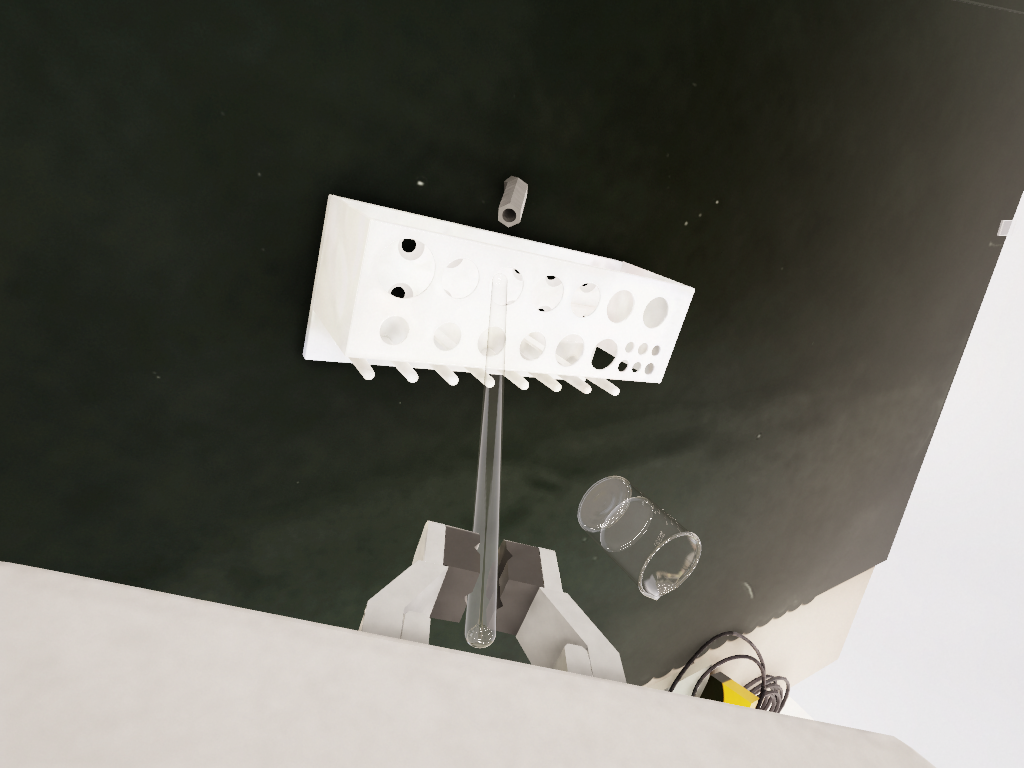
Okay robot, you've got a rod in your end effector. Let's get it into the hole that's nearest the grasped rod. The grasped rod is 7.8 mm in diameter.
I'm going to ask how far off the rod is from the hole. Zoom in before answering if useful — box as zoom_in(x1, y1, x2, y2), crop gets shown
zoom_in(440, 190, 580, 330)
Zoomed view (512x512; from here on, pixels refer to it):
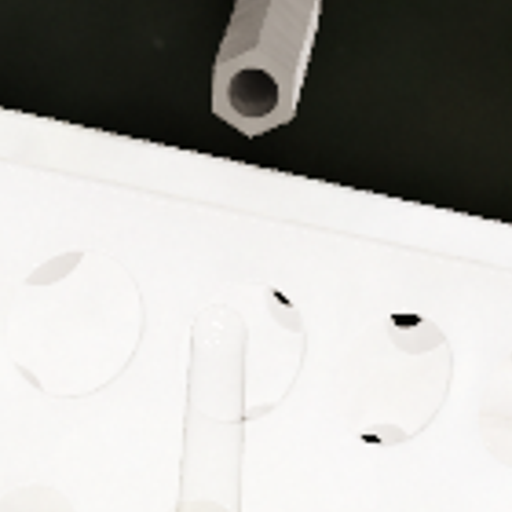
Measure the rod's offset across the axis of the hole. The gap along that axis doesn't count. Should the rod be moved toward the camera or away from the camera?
toward the camera
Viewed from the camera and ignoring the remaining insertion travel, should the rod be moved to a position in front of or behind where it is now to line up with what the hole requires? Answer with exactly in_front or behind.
in_front
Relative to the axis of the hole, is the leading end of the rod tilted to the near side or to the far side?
far side
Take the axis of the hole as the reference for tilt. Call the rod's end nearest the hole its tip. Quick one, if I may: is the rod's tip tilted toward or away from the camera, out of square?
Away
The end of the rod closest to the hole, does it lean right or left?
It leans left.
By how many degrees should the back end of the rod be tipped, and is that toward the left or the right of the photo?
5°, toward the left.
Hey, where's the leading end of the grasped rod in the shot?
(219, 322)
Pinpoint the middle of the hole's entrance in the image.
(253, 93)
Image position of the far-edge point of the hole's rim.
(246, 117)
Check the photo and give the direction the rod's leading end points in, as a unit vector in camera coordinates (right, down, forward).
[0.01, -0.58, 0.81]
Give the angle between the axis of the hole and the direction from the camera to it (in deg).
22°
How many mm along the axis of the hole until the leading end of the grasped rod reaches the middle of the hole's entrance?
71 mm
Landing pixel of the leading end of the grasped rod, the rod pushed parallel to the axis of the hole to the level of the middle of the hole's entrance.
(272, 132)
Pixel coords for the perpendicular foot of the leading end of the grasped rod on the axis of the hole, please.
(195, 277)
